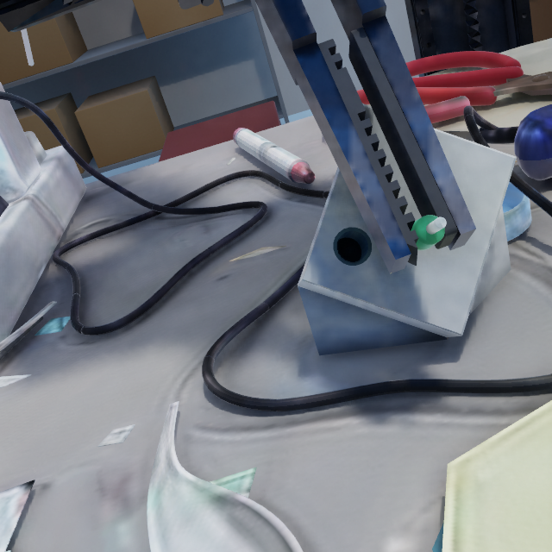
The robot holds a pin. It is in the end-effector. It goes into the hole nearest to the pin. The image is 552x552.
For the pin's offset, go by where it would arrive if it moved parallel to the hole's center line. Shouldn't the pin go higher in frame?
Yes
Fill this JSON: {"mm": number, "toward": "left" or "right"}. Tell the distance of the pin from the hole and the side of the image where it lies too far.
{"mm": 11, "toward": "right"}
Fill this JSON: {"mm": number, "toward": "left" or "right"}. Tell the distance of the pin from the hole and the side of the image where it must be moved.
{"mm": 11, "toward": "left"}
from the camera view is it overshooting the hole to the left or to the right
to the right
